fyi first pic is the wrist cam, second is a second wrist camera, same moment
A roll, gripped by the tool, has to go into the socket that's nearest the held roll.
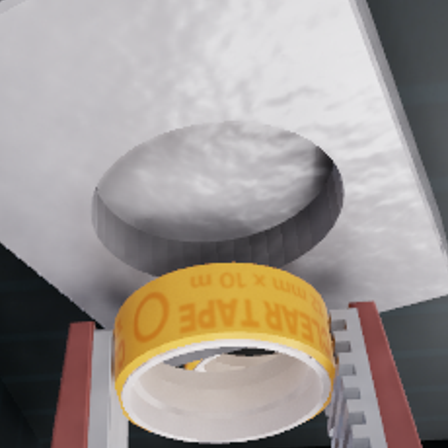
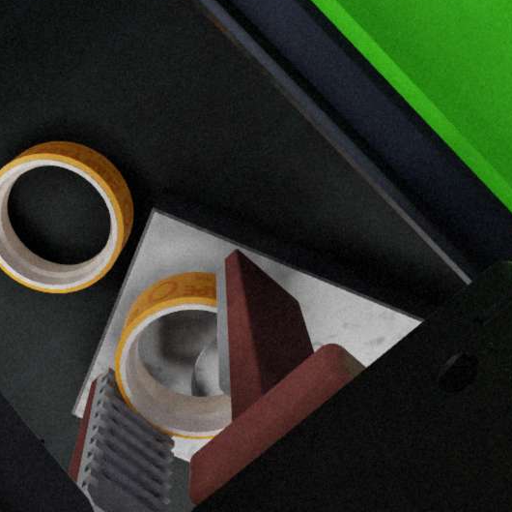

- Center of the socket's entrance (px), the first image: x=215, y=213
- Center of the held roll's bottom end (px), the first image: x=219, y=325
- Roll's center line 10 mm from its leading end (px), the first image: x=223, y=378
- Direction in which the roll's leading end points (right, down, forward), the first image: [0.00, -0.84, 0.54]
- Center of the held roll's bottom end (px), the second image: x=199, y=340
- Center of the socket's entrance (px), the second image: x=266, y=390
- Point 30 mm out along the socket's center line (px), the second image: x=259, y=466
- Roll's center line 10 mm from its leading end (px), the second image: x=196, y=363
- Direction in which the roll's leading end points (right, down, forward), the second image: [0.05, -0.35, 0.94]
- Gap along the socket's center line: 6.1 mm
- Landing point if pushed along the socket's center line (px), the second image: x=202, y=328
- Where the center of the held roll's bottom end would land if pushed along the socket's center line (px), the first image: x=217, y=293
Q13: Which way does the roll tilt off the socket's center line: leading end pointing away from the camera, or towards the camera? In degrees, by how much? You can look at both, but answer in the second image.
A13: 2° towards
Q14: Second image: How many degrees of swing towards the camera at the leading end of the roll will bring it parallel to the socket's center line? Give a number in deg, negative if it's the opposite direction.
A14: -2
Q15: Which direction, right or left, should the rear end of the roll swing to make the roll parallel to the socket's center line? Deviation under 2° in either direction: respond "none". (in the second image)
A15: Left
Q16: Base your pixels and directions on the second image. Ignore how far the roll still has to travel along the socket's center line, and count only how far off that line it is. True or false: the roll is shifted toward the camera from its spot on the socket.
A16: True
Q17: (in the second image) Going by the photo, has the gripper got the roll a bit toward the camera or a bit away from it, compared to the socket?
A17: A bit toward the camera, 13.0 mm.
